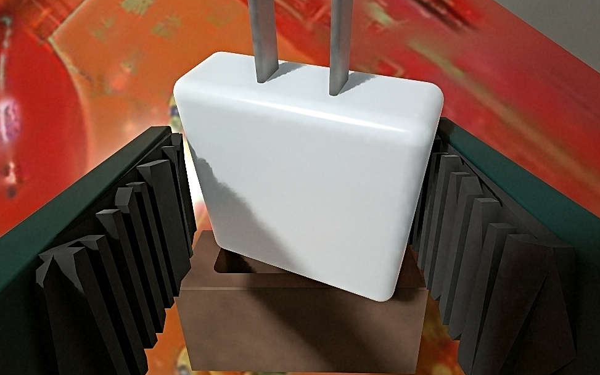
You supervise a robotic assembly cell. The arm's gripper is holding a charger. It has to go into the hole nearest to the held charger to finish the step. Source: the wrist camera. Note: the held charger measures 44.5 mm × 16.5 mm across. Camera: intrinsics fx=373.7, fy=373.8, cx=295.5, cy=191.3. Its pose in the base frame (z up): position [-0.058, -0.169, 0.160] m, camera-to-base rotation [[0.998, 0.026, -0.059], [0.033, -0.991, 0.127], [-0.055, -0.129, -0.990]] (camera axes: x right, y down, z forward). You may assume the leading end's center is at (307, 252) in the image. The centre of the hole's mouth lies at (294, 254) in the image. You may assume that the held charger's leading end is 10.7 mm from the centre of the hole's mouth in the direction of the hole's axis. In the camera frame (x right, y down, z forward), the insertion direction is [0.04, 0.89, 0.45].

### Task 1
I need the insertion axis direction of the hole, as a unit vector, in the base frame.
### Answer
[0.03, -0.83, -0.56]
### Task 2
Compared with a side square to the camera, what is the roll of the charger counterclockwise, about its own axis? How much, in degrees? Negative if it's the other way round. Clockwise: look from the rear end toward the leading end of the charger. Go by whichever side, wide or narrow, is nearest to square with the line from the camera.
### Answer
-23
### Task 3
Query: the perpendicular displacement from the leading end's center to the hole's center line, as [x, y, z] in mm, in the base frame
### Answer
[-4.5, 7.5, -11.3]
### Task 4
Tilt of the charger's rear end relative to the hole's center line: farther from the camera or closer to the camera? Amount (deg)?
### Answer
closer, 16 degrees
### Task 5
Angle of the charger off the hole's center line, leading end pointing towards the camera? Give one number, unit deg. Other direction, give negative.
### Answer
-16
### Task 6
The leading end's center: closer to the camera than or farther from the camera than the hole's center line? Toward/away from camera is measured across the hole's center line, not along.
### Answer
closer
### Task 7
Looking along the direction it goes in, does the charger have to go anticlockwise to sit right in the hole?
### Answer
Yes
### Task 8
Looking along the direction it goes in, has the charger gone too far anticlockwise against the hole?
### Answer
No
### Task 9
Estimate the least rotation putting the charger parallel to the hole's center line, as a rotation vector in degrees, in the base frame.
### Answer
[-16, -1, 0]
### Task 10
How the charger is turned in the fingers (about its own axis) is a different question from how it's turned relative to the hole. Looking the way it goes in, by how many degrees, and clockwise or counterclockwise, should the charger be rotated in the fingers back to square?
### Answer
It should be rotated 24° counterclockwise back to square.
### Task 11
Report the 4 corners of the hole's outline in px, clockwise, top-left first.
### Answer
(224, 237), (368, 237), (377, 273), (211, 273)
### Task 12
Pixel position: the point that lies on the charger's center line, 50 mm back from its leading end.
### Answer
(301, 54)
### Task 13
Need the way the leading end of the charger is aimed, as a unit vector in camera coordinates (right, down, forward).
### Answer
[0.04, 0.73, 0.68]
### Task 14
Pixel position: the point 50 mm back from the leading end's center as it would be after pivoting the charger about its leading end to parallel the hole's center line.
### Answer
(301, 33)
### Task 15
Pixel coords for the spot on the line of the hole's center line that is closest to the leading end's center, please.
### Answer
(293, 223)
